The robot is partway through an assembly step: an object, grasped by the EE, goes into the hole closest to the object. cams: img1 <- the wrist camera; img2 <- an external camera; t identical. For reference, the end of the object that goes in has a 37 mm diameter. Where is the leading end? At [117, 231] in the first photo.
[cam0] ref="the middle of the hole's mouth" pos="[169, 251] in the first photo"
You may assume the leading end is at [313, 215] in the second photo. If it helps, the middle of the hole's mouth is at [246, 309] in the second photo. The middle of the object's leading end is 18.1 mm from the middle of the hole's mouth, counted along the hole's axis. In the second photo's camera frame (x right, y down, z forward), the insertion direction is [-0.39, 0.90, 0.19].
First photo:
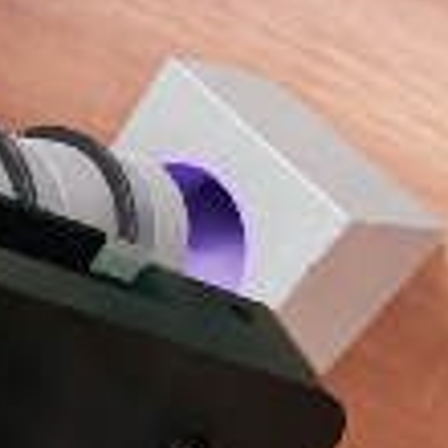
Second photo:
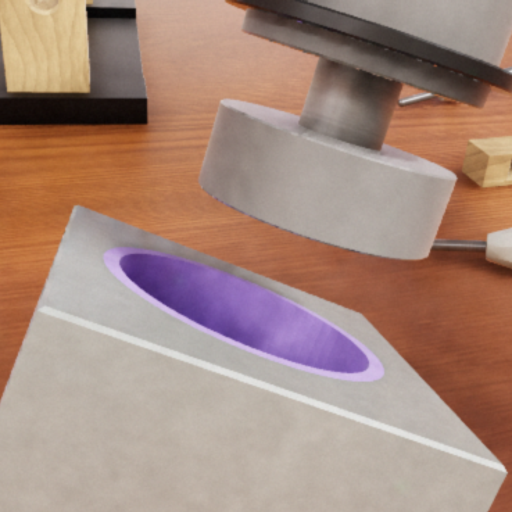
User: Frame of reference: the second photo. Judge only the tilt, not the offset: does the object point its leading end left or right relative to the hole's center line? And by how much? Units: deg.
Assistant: 5 degrees right

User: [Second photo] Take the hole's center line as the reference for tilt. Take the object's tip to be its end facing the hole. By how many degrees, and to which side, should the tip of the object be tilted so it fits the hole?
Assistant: 5° to the left

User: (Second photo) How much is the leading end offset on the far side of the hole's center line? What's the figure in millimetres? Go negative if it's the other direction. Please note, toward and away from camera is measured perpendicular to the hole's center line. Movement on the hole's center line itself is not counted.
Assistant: -2

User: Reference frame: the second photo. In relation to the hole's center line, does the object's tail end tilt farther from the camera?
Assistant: no

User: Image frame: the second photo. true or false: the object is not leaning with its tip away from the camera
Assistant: false

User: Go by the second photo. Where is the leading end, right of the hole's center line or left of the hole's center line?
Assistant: right

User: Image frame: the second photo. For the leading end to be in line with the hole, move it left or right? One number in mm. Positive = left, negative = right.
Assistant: 4

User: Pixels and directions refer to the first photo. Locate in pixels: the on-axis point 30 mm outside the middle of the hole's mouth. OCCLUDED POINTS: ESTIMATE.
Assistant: [83, 246]

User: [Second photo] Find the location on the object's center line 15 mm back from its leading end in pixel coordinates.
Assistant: [344, 121]

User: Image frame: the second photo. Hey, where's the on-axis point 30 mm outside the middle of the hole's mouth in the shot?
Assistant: [322, 133]

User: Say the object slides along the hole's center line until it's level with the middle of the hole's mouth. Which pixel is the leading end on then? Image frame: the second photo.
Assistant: [267, 320]

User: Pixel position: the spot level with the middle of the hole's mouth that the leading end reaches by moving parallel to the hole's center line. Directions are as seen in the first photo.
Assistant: [167, 234]
